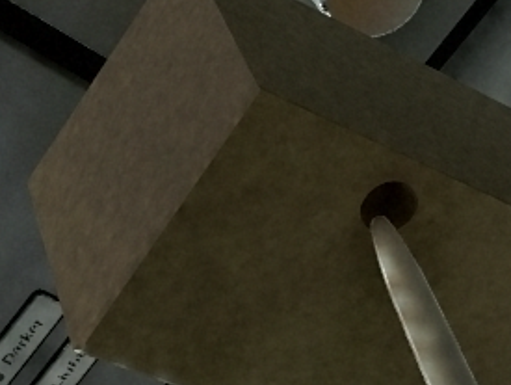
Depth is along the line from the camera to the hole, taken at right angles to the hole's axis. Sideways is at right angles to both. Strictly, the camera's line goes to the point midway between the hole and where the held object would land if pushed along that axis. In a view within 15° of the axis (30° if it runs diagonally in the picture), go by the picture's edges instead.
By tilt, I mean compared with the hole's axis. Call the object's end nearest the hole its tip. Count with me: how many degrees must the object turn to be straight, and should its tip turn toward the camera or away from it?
3.6 degrees, toward the camera.

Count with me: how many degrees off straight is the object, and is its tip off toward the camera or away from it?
3.6 degrees, away from the camera.

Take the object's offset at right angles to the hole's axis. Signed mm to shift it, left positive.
-2.3 mm

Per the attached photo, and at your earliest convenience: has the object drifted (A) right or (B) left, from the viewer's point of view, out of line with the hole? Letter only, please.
B

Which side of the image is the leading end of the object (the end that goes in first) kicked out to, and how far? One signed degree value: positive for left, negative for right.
-2.8°

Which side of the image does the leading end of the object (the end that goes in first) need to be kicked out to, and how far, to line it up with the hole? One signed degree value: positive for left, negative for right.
2.8°
